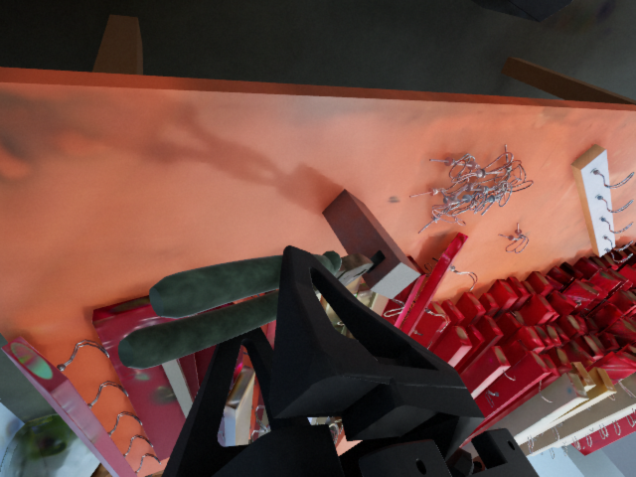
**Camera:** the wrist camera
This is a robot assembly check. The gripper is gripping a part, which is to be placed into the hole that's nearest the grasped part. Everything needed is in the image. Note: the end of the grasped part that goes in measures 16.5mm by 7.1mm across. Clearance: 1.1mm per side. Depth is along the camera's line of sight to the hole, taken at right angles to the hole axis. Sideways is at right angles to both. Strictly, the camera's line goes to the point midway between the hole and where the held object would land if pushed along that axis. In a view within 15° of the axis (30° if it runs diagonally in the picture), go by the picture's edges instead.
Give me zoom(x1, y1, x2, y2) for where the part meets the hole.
zoom(310, 200, 410, 300)
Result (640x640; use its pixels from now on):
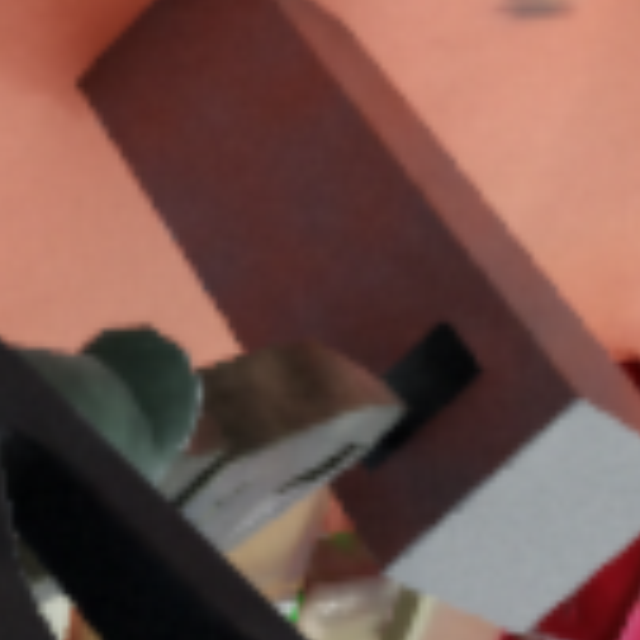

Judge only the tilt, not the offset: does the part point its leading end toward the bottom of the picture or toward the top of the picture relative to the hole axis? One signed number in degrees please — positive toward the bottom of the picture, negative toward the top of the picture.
-17.2
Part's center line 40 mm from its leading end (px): [208, 464]
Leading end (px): [374, 418]
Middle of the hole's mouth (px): [407, 395]
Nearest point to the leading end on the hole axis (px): [390, 386]

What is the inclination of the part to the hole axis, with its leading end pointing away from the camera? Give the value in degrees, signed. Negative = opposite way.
17.4

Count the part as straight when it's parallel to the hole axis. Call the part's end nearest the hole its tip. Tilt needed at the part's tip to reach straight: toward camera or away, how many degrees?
Toward, 17.4°
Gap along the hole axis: 3.9 mm
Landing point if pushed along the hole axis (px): [392, 427]
